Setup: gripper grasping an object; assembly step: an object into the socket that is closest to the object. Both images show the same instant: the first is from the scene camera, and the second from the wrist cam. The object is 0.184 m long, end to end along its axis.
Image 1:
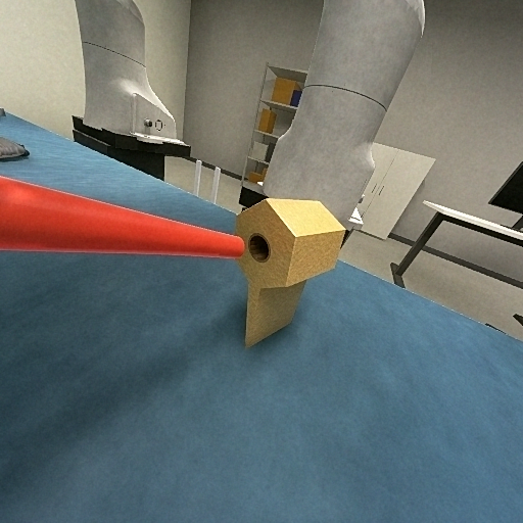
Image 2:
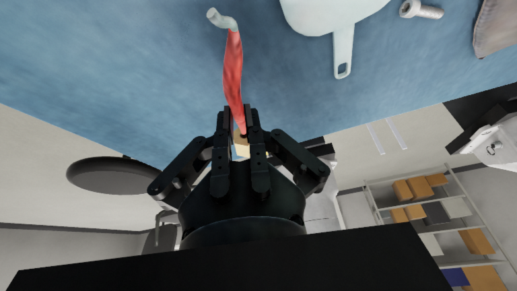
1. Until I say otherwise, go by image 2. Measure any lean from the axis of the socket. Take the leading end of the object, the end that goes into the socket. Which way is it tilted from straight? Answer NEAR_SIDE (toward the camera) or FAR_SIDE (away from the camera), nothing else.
FAR_SIDE

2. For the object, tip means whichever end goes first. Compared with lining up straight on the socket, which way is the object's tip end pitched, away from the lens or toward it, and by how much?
Away from the lens, 15.7°

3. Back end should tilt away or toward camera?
away

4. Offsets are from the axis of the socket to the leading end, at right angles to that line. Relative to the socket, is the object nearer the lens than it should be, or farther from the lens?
Nearer

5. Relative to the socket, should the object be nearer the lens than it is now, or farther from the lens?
Farther
